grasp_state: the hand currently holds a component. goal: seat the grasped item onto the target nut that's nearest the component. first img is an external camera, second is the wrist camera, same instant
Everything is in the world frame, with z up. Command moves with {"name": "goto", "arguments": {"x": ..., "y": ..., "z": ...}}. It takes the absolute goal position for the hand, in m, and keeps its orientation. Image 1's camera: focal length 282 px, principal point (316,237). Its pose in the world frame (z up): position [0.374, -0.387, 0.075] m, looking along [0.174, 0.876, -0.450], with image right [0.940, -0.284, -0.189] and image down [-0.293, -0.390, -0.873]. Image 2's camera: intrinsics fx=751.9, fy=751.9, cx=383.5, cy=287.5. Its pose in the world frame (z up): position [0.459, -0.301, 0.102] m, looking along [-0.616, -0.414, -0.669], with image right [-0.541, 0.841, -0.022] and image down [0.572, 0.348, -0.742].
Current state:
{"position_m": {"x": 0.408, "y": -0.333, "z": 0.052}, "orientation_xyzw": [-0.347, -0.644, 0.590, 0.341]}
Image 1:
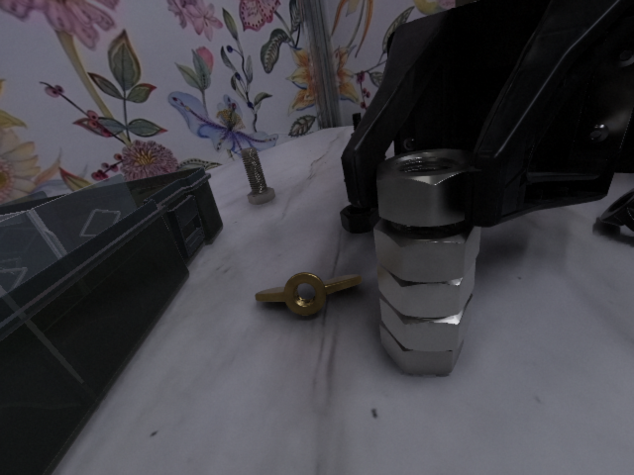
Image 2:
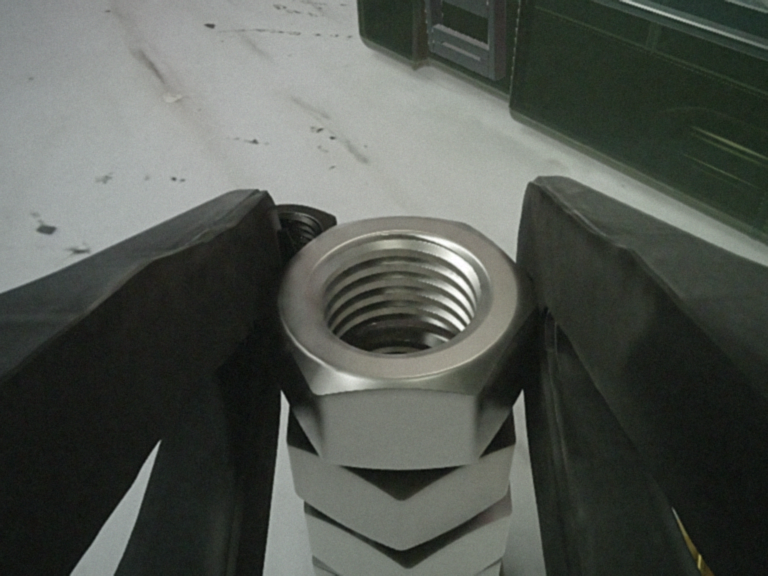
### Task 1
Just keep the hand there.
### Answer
{"name": "goto", "arguments": {"x": 0.408, "y": -0.333, "z": 0.052}}
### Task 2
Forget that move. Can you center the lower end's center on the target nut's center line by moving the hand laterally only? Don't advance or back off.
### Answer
{"name": "goto", "arguments": {"x": 0.407, "y": -0.334, "z": 0.052}}
